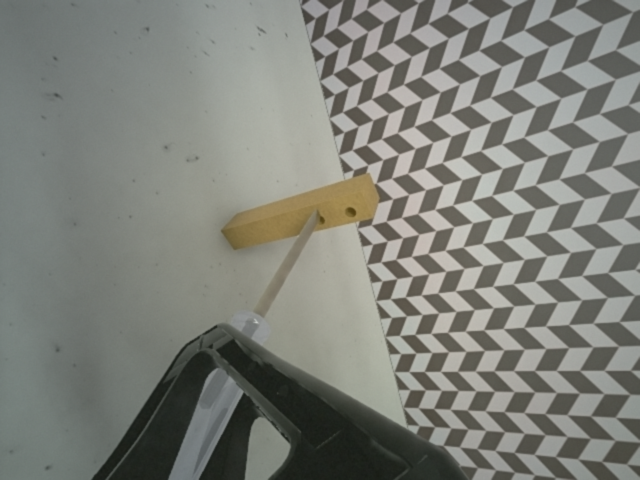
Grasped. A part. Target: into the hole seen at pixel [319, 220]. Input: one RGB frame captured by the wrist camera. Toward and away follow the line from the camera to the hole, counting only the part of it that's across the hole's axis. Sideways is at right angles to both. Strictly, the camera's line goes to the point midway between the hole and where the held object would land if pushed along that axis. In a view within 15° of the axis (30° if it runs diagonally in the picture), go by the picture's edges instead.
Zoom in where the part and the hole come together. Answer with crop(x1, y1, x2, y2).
crop(260, 160, 360, 260)
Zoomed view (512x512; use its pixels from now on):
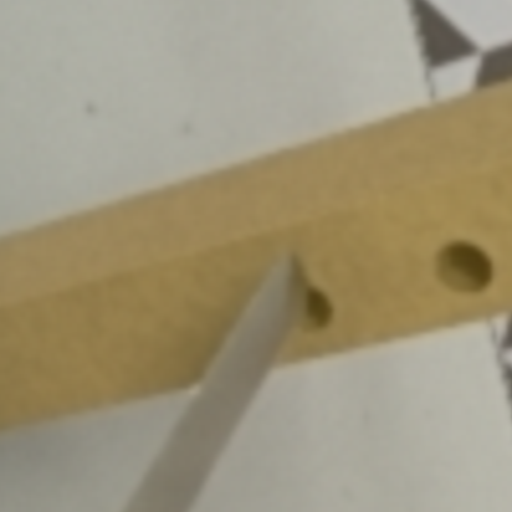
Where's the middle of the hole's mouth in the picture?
[304, 307]
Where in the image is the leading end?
[300, 268]
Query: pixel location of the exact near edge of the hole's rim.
[316, 287]
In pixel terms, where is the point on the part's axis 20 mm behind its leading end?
[230, 385]
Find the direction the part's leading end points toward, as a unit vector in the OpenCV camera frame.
[0.31, -0.59, 0.75]
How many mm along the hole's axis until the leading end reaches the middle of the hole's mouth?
2.8 mm
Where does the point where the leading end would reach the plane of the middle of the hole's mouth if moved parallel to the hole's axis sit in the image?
[308, 253]
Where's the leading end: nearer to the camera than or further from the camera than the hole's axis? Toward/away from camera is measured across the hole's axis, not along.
Nearer
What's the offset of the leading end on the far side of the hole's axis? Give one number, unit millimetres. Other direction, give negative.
-6.1
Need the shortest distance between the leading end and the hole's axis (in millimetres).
6.6 mm
